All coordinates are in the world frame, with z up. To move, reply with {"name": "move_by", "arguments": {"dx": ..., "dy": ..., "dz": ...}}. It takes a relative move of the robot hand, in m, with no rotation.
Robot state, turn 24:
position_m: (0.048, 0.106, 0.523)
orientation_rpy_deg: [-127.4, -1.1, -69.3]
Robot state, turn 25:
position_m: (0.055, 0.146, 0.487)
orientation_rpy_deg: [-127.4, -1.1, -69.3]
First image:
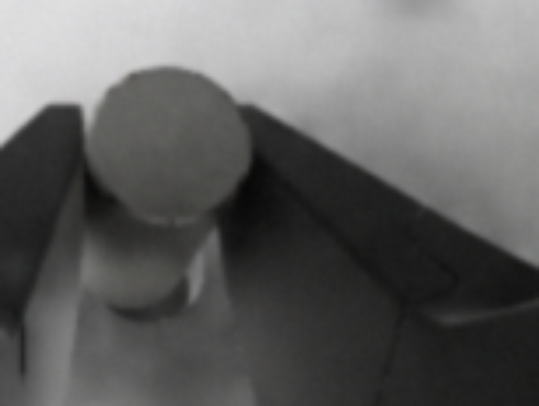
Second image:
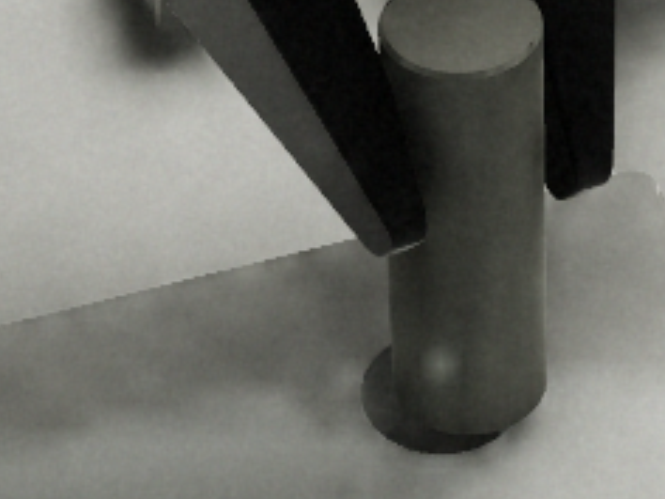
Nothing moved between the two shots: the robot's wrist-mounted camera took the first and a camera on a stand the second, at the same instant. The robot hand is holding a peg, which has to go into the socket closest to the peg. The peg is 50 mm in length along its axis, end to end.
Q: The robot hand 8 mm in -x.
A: {"name": "move_by", "arguments": {"dx": -0.008, "dy": 0.000, "dz": 0.000}}
